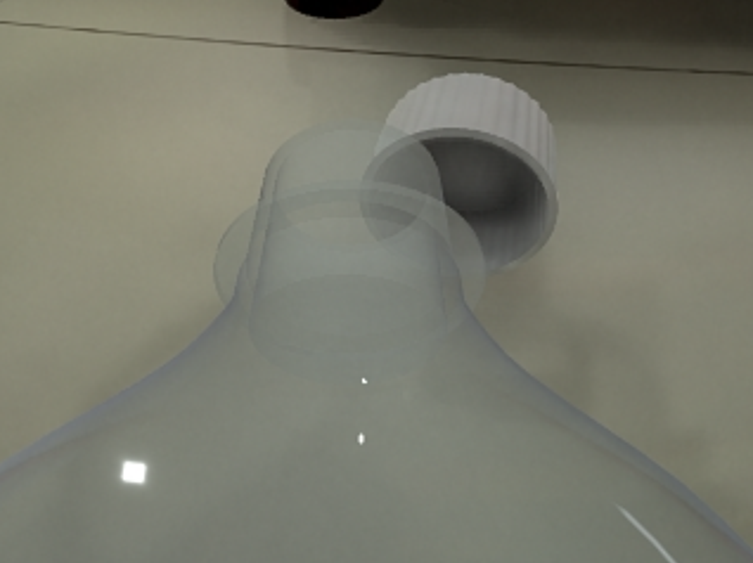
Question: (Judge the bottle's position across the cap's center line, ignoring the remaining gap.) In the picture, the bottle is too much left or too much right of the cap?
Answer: Too much left

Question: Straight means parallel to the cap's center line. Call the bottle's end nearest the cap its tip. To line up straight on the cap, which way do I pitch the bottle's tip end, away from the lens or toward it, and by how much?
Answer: Toward the lens, 2.9°

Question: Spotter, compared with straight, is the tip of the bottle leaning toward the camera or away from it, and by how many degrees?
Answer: Away from the camera, 2.9°

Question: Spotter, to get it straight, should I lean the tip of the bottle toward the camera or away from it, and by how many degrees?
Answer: Toward the camera, 2.9°

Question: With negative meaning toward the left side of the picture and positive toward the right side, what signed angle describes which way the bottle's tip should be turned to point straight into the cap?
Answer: +14.8°

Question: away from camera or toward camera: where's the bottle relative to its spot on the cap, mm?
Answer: toward camera, 2 mm

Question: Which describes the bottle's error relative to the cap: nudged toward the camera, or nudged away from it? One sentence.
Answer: It's nudged toward the camera.

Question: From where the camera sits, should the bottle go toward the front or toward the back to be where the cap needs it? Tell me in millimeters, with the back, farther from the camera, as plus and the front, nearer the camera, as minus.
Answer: +2 mm
